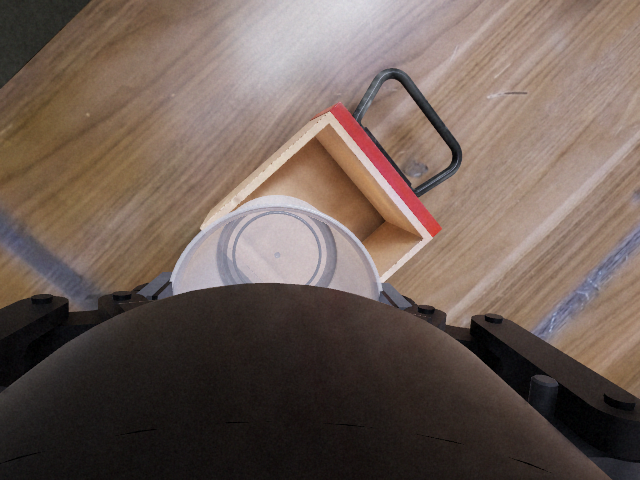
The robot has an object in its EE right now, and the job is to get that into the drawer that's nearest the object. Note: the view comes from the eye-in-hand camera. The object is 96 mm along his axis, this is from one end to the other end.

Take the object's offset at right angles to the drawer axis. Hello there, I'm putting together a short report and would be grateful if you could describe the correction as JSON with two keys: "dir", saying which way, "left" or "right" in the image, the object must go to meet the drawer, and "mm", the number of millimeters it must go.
{"dir": "right", "mm": 33.3}
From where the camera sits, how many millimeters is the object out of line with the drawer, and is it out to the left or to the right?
33.3 mm, to the left
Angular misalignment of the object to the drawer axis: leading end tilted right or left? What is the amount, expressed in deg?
right, 4°
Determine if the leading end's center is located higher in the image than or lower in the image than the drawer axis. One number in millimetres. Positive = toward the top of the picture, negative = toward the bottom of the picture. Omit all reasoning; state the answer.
-2.6
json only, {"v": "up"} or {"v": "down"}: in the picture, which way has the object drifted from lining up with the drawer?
{"v": "down"}
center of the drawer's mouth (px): [321, 233]
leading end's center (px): [277, 254]
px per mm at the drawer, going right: 1.5
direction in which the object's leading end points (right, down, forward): [-0.09, -0.17, 0.98]
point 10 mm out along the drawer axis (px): [324, 236]
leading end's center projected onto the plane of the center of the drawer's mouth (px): [272, 239]
